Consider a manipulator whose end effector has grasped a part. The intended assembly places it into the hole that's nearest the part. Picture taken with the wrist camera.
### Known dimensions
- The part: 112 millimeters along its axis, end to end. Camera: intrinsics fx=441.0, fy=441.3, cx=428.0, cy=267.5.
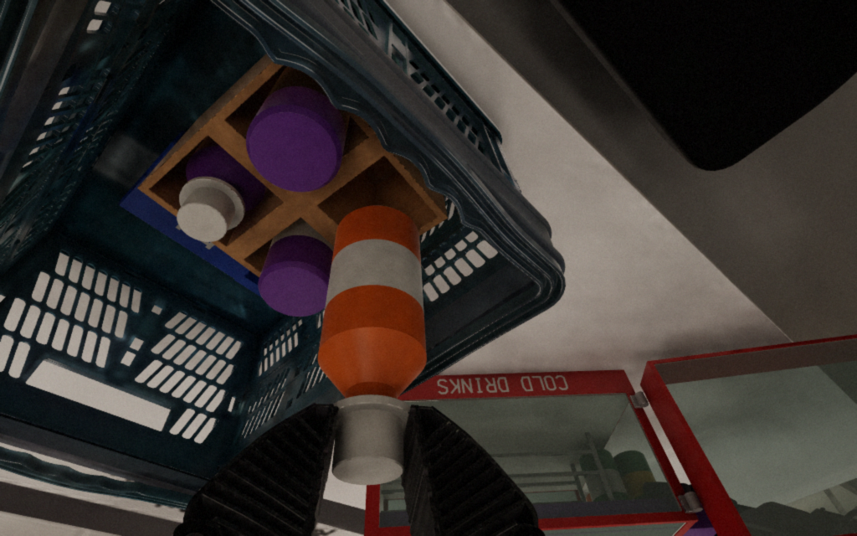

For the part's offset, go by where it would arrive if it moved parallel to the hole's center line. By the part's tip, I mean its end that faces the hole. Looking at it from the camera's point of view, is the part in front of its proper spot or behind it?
front
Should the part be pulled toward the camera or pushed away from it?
pushed
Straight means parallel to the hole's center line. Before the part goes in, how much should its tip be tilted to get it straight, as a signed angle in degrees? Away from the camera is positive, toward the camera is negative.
+5°
